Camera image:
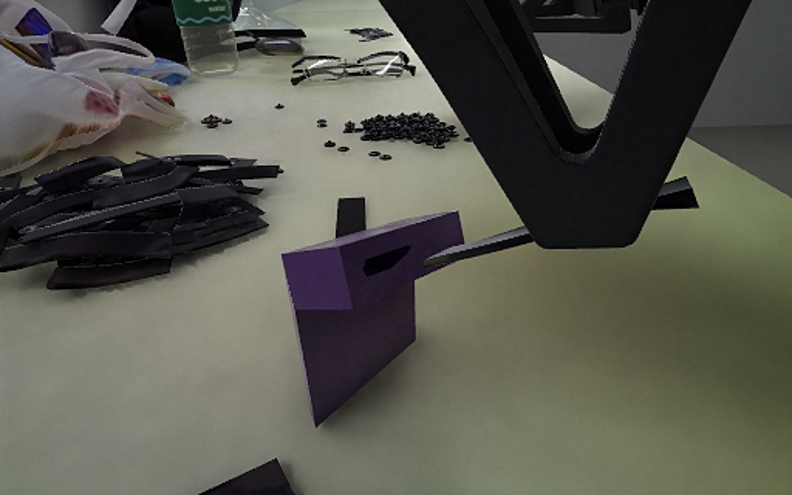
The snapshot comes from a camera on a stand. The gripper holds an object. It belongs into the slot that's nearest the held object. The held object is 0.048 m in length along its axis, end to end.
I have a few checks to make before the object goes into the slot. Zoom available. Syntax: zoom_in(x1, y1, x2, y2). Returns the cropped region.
zoom_in(290, 0, 750, 460)
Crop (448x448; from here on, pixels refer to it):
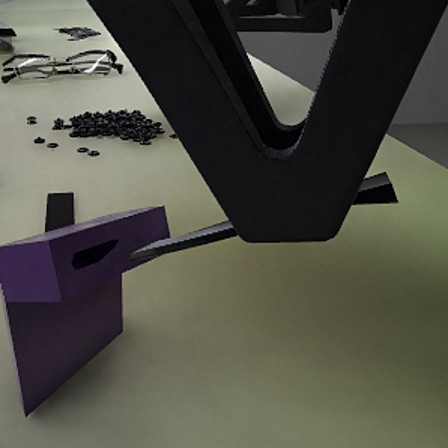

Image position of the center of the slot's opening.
[97, 253]

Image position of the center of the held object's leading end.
[142, 251]

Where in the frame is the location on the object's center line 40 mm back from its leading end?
[341, 196]

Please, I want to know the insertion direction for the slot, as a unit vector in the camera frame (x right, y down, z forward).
[-0.75, 0.09, 0.66]

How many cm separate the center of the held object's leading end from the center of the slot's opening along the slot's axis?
1.35 cm

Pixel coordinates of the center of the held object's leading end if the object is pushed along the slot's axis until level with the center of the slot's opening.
[97, 255]

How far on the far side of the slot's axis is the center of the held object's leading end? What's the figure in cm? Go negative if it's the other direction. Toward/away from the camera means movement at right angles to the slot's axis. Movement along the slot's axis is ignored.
-0.03

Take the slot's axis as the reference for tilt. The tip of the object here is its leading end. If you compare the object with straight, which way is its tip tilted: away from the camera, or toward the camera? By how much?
Toward the camera, 5 degrees

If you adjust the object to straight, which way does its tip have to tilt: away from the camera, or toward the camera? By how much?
Away from the camera, 5 degrees

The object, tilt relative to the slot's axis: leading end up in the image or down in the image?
down

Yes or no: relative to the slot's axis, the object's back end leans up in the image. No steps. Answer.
yes
